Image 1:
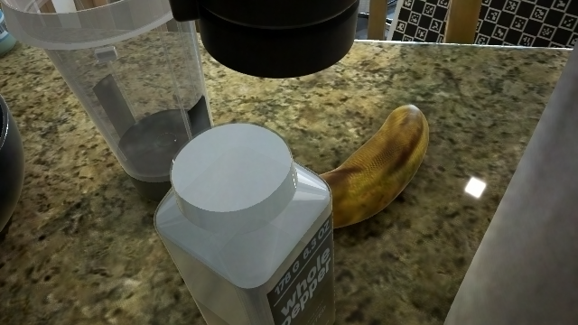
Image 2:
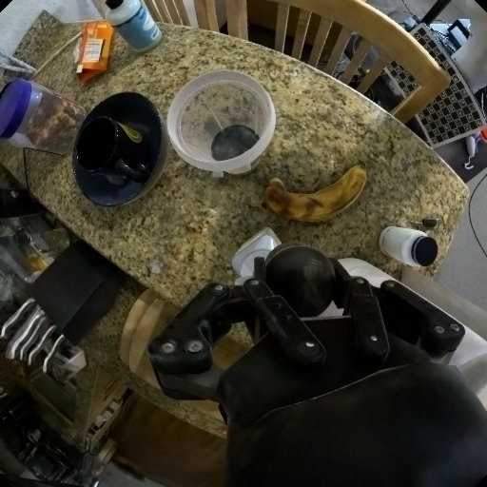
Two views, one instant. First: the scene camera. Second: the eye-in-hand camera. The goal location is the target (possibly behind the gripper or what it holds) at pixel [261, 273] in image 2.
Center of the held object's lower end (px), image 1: [277, 30]
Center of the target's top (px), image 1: [230, 161]
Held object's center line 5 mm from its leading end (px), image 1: [277, 16]
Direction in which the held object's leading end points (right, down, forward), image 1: [-0.01, 0.64, 0.77]
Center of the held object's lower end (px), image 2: [292, 270]
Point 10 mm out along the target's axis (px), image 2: [261, 276]
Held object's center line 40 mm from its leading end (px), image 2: [302, 291]
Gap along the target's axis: 36.9 mm
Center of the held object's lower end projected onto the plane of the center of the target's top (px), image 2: [288, 260]
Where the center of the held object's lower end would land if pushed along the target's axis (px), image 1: [288, 120]
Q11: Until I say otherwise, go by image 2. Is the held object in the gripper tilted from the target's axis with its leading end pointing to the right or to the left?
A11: Left
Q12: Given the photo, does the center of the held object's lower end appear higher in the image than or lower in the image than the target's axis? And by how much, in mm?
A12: Higher, 12.8 mm
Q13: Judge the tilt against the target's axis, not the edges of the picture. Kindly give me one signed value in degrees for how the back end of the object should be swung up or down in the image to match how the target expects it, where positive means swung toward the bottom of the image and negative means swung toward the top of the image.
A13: -5°
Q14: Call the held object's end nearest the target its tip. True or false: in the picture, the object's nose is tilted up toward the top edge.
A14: True
